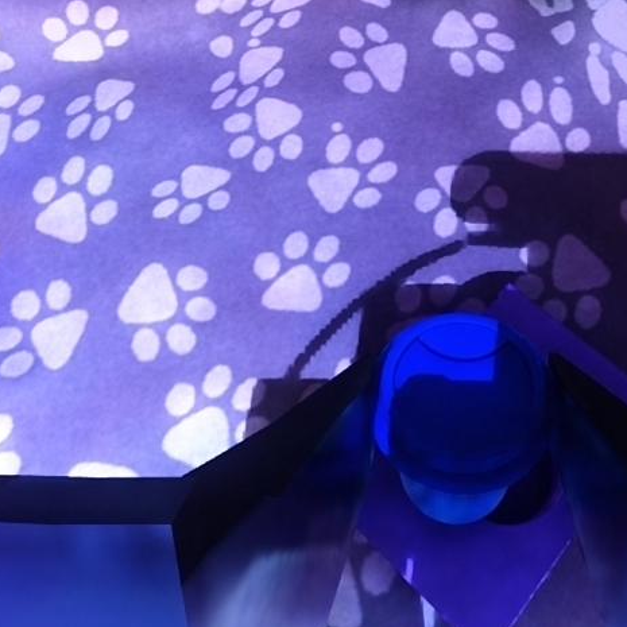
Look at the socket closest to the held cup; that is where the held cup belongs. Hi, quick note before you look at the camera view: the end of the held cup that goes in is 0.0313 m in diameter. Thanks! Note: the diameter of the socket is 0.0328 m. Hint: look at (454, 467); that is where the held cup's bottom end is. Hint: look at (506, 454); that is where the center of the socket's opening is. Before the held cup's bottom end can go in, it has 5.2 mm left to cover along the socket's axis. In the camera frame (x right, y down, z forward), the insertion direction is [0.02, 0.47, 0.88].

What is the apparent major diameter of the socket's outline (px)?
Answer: 136 px
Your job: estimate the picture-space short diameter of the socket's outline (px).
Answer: 124 px
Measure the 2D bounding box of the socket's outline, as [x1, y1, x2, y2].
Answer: [443, 390, 570, 525]
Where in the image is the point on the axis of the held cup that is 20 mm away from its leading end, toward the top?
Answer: (457, 433)
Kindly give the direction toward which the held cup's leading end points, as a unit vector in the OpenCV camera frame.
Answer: [0.00, 0.68, 0.73]
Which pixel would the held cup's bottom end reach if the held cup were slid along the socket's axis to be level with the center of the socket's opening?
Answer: (454, 470)
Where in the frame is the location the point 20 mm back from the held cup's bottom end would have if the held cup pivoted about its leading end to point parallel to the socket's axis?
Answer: (456, 458)
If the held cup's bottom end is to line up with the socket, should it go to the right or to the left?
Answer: Right
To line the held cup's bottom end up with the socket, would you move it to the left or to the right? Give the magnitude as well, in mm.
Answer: Right, 13.6 mm
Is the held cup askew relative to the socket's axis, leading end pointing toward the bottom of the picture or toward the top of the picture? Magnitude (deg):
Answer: Down, 15°
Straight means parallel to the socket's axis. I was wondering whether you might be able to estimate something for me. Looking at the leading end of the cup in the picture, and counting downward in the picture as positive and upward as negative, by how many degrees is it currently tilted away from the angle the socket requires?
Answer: +15°
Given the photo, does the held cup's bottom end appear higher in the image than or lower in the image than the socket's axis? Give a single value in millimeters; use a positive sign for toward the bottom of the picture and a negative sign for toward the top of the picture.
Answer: 3.8
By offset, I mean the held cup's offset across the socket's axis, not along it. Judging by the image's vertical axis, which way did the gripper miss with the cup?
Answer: Down
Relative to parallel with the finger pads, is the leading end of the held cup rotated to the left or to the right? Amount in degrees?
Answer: Left, 2°
